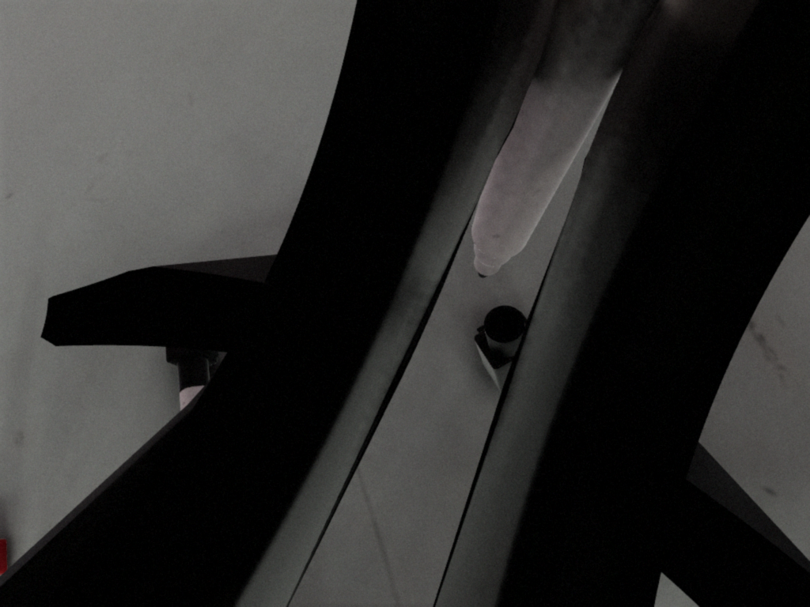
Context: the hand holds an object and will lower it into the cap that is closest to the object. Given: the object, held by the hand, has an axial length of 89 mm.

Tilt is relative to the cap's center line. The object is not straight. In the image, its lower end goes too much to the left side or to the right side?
left
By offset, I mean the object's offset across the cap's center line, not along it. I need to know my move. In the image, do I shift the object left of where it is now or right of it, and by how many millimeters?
Right of it, 2.1 mm
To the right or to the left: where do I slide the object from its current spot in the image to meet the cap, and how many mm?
To the right, 2.1 mm
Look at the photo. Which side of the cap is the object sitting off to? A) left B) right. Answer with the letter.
A
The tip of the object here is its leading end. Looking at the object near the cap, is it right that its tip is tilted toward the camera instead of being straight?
No
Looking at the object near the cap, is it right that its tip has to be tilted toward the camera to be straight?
Yes
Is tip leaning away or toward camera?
away
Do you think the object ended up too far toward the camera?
No
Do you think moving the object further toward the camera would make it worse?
No
